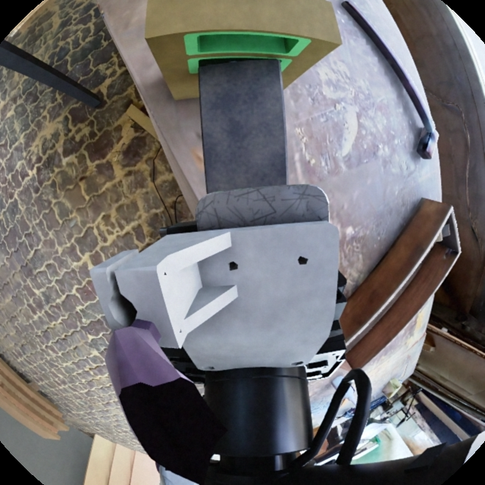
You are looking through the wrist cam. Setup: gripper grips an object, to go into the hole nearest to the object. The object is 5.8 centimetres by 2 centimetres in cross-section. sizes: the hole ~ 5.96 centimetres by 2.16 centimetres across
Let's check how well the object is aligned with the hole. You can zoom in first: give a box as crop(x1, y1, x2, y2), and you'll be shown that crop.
crop(120, 30, 330, 240)
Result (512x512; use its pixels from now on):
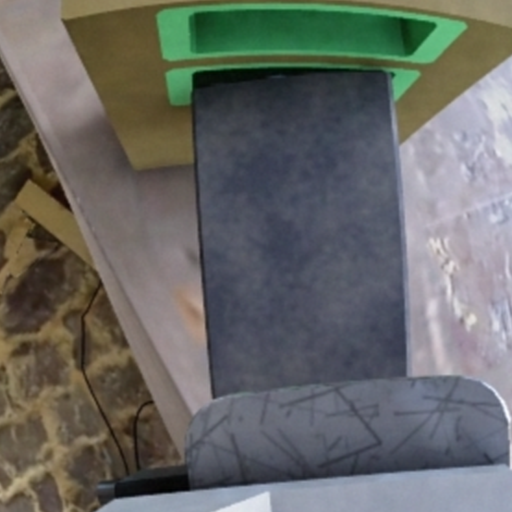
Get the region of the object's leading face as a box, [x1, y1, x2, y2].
[189, 67, 391, 109]
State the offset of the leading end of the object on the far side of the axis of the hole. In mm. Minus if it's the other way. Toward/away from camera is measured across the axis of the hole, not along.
0
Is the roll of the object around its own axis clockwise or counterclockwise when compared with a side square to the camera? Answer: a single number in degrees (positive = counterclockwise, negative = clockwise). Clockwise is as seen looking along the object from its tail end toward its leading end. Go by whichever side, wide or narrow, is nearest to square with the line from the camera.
+4
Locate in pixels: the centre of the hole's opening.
[292, 82]
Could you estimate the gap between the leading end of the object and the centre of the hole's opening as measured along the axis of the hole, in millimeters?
1 mm
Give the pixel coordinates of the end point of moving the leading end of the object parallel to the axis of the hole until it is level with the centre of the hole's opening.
[291, 82]
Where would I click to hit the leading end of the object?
[292, 85]
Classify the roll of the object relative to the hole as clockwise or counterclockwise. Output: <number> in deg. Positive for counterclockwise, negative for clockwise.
+14
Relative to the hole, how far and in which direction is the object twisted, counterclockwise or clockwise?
It's twisted 14° counterclockwise.
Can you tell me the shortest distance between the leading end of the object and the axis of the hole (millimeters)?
0 mm
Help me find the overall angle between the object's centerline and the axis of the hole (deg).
1°
